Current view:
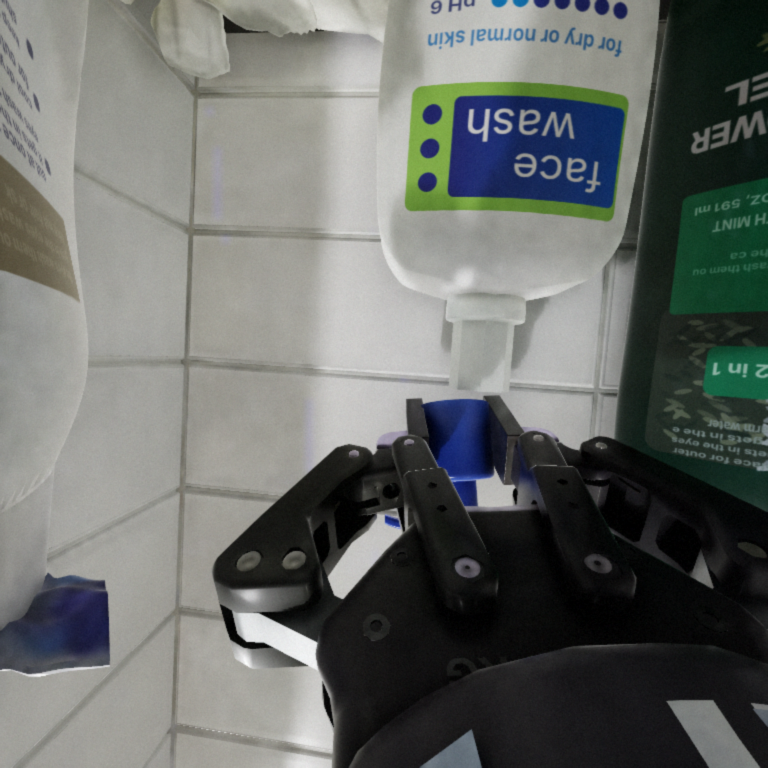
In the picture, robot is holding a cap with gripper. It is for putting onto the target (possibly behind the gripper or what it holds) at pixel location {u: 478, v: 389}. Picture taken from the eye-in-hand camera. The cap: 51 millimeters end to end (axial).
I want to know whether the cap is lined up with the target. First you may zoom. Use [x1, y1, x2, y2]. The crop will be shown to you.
[380, 330, 550, 500]
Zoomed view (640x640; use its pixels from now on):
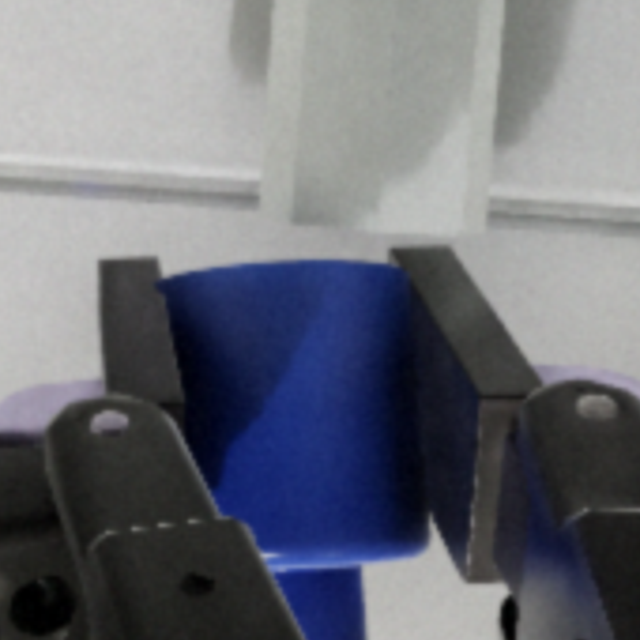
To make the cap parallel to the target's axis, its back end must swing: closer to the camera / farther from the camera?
Farther
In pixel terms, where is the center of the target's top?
(370, 225)
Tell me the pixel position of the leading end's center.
(275, 281)
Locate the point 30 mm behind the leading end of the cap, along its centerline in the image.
(295, 548)
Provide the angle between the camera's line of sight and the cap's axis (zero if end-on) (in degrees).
82°
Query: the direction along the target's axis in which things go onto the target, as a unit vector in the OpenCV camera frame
[0.07, -1.00, -0.06]
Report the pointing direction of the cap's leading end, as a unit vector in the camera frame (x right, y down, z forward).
[-0.03, -0.98, 0.21]
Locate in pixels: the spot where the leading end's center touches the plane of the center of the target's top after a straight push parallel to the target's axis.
(280, 218)
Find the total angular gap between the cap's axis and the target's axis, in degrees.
16°
